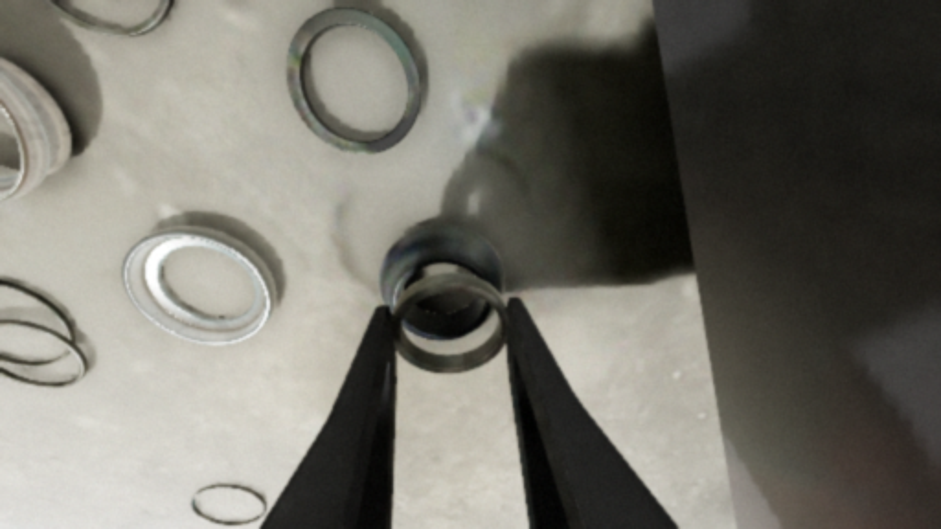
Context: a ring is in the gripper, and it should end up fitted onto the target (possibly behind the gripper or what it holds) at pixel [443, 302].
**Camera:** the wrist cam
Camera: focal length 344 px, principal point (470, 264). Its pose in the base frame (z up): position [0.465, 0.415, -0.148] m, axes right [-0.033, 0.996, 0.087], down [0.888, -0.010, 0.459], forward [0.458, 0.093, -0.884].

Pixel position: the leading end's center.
(450, 319)
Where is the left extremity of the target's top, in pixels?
(390, 304)
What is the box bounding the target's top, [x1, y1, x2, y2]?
[390, 254, 494, 342]
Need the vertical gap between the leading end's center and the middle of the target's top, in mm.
16 mm
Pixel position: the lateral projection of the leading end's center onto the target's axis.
(443, 329)
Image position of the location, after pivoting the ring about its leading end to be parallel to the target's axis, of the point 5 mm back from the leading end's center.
(451, 330)
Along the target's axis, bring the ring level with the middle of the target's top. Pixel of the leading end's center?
(448, 292)
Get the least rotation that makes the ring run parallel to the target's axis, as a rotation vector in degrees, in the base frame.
[0, -4, 0]
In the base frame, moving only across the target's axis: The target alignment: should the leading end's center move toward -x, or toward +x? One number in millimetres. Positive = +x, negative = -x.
4
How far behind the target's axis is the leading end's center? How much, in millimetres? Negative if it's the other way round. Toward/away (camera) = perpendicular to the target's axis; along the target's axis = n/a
-4
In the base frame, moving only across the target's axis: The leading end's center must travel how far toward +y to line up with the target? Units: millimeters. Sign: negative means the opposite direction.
-2
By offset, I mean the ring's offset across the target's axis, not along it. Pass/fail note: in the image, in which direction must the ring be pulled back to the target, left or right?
Left
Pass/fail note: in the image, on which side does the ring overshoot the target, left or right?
Right
